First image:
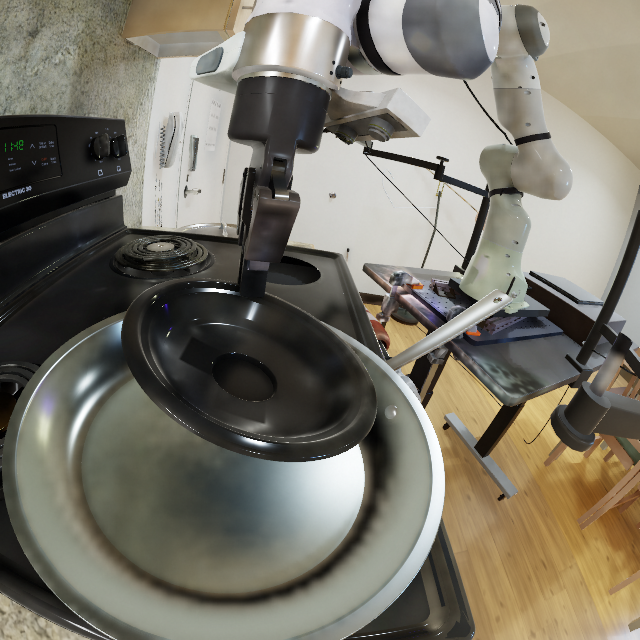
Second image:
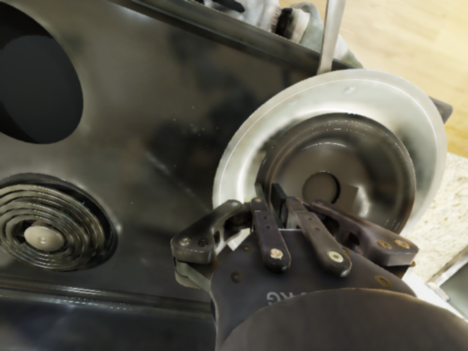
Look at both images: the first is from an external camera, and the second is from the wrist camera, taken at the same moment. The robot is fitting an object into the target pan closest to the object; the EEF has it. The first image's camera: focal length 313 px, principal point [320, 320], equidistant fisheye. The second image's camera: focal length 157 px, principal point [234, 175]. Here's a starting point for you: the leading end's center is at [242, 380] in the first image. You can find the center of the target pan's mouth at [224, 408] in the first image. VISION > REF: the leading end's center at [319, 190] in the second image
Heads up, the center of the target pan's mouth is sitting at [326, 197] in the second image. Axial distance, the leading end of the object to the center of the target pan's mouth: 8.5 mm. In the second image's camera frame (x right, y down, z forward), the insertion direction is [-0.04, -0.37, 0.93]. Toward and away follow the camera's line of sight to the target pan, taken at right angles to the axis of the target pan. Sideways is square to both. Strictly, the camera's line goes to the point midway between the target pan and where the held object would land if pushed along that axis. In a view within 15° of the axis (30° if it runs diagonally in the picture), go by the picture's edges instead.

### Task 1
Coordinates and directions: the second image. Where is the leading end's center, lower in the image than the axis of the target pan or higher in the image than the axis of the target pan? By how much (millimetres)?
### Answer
Higher, 1 mm
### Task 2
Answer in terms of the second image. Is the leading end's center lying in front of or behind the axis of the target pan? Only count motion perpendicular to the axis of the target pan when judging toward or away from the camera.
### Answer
In front
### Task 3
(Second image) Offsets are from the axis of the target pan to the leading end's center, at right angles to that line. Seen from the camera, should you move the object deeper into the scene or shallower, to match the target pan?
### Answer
Deeper
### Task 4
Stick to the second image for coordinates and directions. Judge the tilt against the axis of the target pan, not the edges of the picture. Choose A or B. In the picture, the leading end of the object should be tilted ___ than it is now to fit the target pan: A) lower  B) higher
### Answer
B
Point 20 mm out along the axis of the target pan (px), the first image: [224, 387]
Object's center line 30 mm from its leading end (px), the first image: [256, 347]
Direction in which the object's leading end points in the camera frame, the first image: [-0.43, 0.83, 0.36]
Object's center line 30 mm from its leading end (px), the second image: [334, 195]
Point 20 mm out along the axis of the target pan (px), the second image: [335, 204]
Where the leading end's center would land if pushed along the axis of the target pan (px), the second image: [315, 187]
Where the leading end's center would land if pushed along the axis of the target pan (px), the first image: [242, 389]
